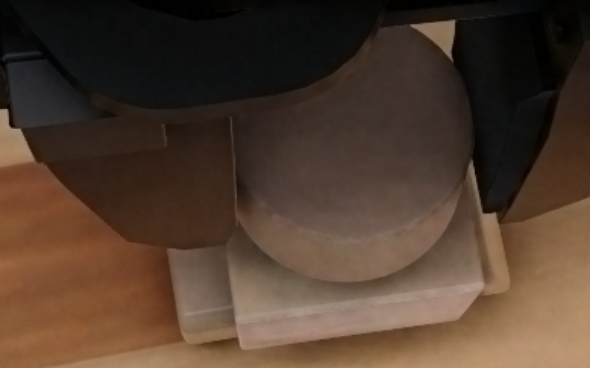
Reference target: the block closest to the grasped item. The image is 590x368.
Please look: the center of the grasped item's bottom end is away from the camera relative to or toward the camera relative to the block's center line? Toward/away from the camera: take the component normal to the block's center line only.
Away
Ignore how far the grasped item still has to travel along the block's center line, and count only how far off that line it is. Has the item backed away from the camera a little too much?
Yes
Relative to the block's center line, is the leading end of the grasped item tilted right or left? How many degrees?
Left, 1°
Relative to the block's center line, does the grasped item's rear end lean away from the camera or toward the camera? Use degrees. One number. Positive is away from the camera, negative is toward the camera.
3
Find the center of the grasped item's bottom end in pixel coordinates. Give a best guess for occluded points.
[343, 172]
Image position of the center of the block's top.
[342, 184]
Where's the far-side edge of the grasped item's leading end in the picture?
[351, 65]
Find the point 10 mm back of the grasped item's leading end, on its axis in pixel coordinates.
[347, 138]
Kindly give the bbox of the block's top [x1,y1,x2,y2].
[200, 52, 487, 325]
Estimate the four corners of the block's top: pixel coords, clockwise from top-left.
[200, 82], [446, 52], [487, 289], [234, 325]
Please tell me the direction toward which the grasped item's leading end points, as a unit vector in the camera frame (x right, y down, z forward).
[-0.09, 0.28, 0.96]
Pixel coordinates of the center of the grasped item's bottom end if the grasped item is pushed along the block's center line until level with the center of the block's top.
[343, 180]
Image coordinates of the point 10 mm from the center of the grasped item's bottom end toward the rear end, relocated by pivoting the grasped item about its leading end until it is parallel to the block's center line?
[346, 143]
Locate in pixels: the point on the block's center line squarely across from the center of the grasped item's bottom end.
[343, 177]
